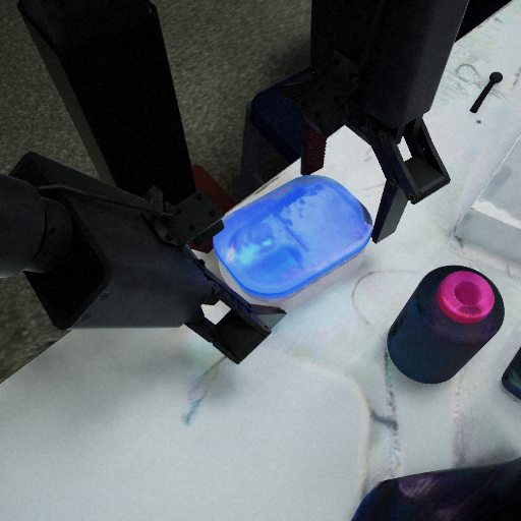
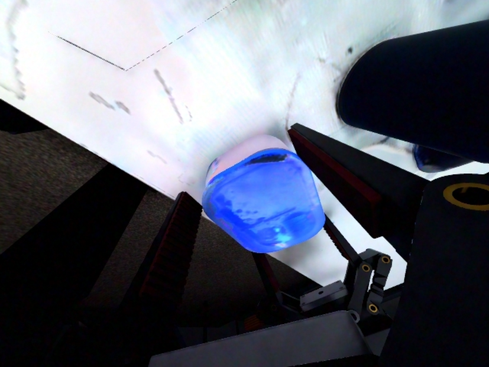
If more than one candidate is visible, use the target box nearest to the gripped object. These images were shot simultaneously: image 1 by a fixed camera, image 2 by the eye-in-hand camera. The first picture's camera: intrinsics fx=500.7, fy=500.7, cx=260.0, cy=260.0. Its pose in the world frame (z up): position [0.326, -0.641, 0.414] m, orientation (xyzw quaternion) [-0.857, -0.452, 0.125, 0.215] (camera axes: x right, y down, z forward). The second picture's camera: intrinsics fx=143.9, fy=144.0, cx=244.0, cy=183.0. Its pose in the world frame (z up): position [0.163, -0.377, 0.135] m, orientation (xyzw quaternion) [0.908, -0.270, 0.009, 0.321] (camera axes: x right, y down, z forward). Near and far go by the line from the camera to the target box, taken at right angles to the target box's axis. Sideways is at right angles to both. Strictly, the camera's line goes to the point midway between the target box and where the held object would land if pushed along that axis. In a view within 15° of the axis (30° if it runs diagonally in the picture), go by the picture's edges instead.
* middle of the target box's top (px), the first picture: (292, 238)
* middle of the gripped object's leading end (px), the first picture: (292, 234)
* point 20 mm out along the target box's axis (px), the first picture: (293, 225)
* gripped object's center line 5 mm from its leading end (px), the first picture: (292, 230)
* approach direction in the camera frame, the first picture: [0.02, 0.48, 0.88]
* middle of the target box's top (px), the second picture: (268, 209)
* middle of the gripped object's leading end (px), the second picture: (269, 213)
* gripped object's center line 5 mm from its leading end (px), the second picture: (270, 217)
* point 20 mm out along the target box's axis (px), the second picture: (275, 224)
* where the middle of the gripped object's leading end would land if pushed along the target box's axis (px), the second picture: (267, 209)
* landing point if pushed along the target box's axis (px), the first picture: (292, 237)

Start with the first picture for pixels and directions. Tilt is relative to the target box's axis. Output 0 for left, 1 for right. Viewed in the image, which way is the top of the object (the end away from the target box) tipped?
0

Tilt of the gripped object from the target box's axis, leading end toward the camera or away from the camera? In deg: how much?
5° toward

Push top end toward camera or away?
toward
